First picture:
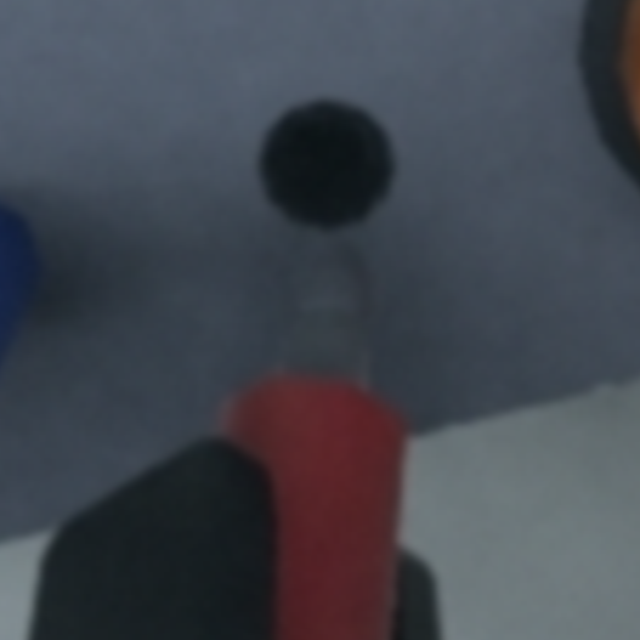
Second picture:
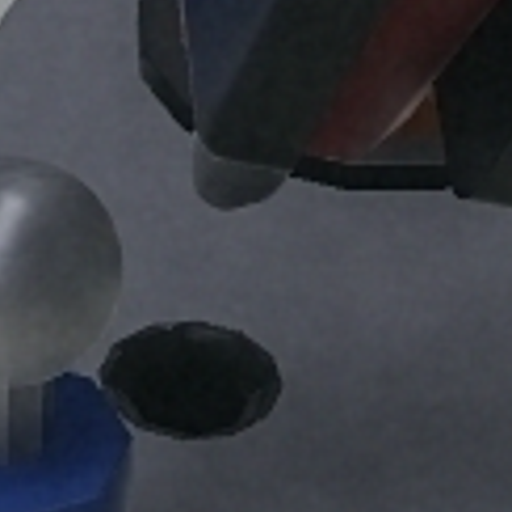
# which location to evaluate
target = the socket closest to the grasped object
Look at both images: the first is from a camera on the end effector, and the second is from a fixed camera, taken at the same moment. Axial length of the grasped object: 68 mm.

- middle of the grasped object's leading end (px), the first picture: (339, 252)
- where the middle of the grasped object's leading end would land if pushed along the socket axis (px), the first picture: (342, 170)
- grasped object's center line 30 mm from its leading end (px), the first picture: (296, 569)
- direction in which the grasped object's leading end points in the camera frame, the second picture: [-0.34, 0.48, 0.81]
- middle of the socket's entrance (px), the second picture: (190, 379)
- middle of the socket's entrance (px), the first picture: (326, 165)

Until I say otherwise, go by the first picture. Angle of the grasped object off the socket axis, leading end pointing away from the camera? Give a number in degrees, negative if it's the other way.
-27.6

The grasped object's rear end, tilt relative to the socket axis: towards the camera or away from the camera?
away
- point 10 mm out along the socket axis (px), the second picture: (195, 284)
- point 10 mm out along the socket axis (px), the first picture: (324, 204)
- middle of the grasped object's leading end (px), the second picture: (219, 184)
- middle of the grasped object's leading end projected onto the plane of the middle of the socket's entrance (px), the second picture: (207, 371)

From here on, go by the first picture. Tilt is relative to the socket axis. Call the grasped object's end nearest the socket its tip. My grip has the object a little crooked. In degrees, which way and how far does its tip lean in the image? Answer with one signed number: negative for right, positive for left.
-4.8°

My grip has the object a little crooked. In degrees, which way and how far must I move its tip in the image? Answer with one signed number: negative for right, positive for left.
4.8°

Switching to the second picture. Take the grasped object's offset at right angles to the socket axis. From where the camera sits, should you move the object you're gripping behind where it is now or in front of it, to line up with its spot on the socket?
In front

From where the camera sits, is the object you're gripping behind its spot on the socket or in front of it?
Behind
